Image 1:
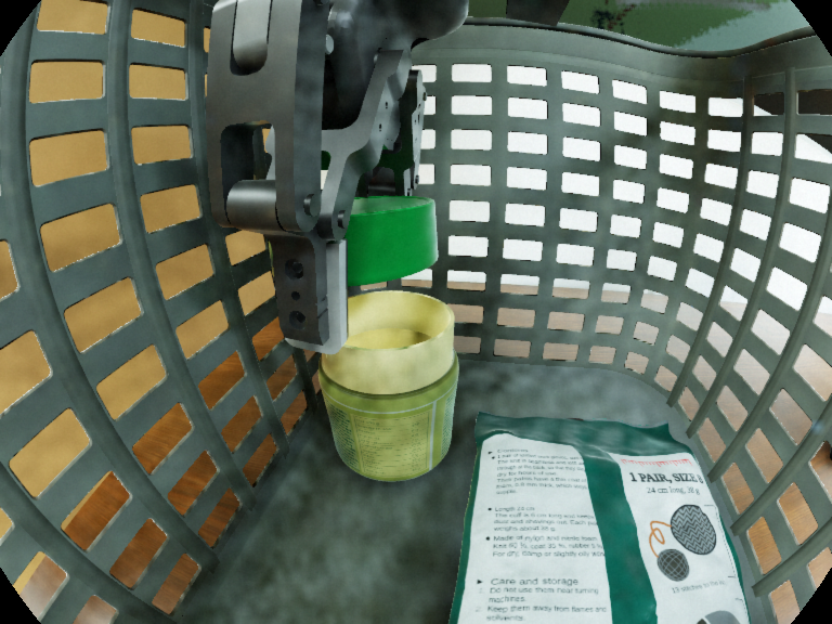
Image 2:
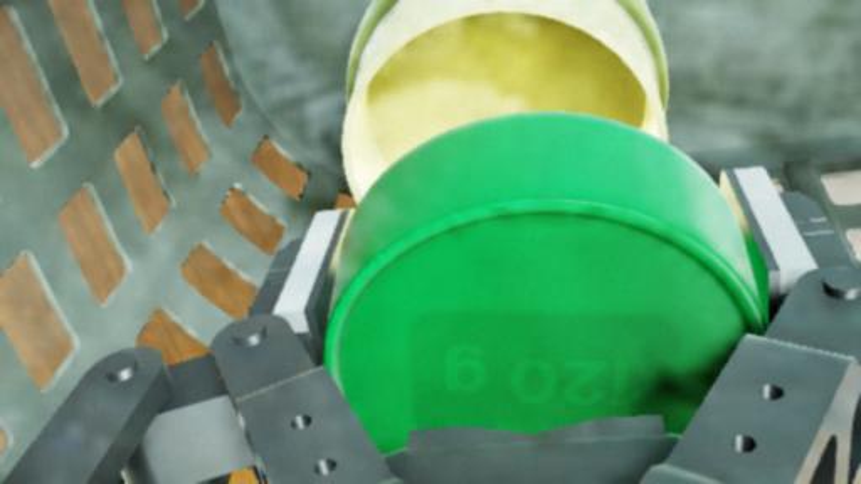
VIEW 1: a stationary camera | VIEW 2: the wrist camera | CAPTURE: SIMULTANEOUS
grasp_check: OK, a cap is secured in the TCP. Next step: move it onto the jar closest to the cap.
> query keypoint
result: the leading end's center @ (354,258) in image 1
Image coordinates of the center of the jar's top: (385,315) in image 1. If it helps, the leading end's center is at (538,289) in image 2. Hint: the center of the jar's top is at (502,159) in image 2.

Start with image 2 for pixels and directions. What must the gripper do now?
Shift the cap 7 mm left and 10 mm towards the camera. Then slide it straight on.
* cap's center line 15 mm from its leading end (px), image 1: (351,223)
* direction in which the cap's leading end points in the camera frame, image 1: [0.04, 0.91, 0.42]
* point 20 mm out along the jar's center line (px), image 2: (500,216)
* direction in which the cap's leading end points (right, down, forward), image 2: [0.07, -0.59, 0.80]
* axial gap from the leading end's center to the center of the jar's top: 27 mm
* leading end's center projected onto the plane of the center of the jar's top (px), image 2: (536,203)
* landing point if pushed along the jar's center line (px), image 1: (359,318)

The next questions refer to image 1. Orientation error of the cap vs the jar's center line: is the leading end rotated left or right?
right
